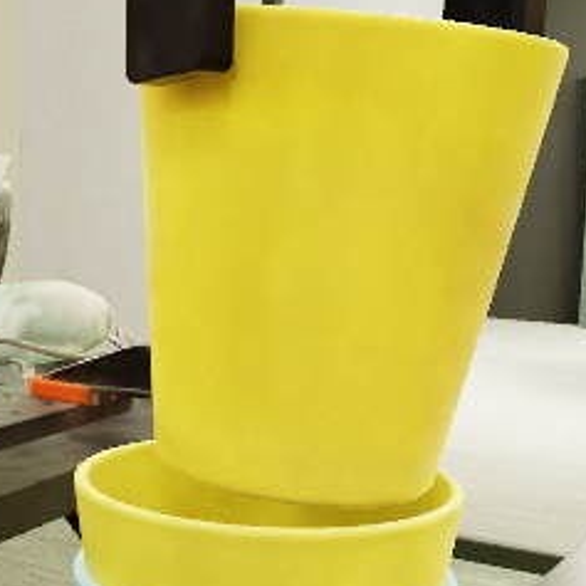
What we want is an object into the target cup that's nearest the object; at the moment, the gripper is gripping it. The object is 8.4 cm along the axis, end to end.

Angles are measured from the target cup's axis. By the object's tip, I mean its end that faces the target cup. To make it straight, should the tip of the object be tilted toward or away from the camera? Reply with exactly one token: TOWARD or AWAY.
TOWARD
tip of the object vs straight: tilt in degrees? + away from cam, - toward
+2°
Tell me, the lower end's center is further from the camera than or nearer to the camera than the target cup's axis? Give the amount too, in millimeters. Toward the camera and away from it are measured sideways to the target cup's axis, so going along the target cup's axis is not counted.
3.6 mm nearer
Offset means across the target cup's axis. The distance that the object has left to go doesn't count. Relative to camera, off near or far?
Near
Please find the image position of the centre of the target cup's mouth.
(266, 475)
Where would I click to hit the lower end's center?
(291, 467)
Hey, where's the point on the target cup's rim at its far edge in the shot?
(270, 437)
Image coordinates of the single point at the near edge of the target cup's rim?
(262, 526)
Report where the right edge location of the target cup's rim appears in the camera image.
(451, 485)
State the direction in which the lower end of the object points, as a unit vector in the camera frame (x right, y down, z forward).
[-0.10, 0.97, 0.23]
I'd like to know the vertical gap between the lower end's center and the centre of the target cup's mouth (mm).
3.0
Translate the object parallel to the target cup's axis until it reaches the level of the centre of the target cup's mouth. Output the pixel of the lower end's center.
(291, 481)
